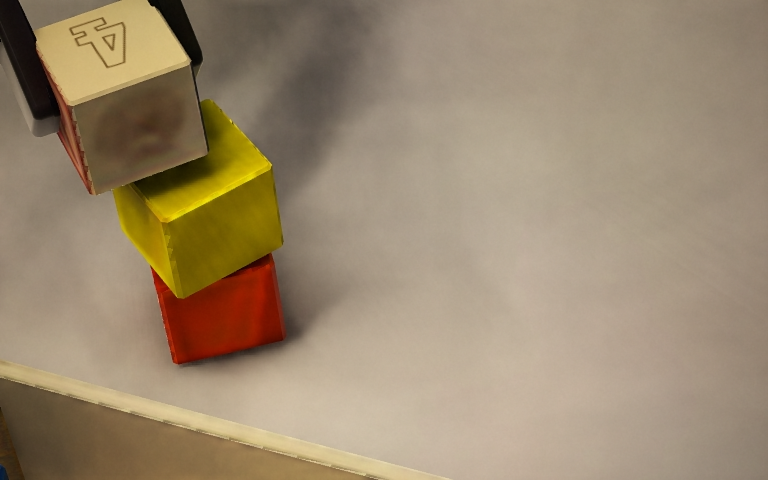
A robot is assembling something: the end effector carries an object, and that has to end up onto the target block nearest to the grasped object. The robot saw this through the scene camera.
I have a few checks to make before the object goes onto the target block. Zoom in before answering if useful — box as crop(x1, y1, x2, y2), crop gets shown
crop(0, 0, 440, 440)
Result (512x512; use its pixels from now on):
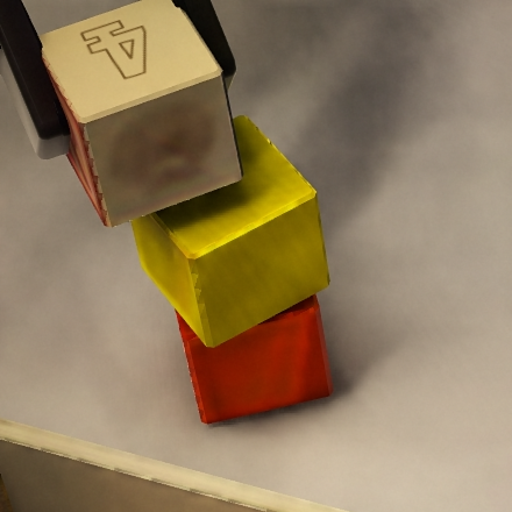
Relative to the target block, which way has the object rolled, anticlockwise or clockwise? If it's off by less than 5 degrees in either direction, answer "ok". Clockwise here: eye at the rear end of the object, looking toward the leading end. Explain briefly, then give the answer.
Across its leading end, its midline runs from (83, 188) to (219, 137)
Matched to the target block, that would run from (87, 194) to (215, 131)
So it's rolled about 9° clockwise
=> Clockwise
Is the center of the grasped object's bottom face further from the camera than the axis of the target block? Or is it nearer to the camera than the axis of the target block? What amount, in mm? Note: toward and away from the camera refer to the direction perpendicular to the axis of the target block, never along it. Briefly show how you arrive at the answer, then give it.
Leading end at (151, 162), target block at (217, 182)
Gap along the axis ≈ 5.6 mm
Pushed straight on, it lands at (156, 182)
Its miss has a component of 12.4 px further from the camera
Scale that way ≈ 3.42 px/mm
Offset = 12.4 / 3.42 = 3.6 mm
=> 3.6 mm further
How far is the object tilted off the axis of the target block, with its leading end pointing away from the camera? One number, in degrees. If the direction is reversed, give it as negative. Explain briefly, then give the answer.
If it were straight, the object would be seen about 47° from end-on
It's seen about 49° from end-on
Its rear end leans 49 - 47 = 2° further from the camera, so its leading end points nearer to the camera
=> -2
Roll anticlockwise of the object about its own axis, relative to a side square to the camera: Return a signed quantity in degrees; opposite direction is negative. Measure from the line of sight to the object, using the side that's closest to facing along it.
11
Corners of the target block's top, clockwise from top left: (116, 172), (243, 110), (320, 192), (189, 259)
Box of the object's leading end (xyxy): [59, 96, 246, 232]
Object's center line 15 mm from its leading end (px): (138, 106)
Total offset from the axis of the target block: 12.6 mm
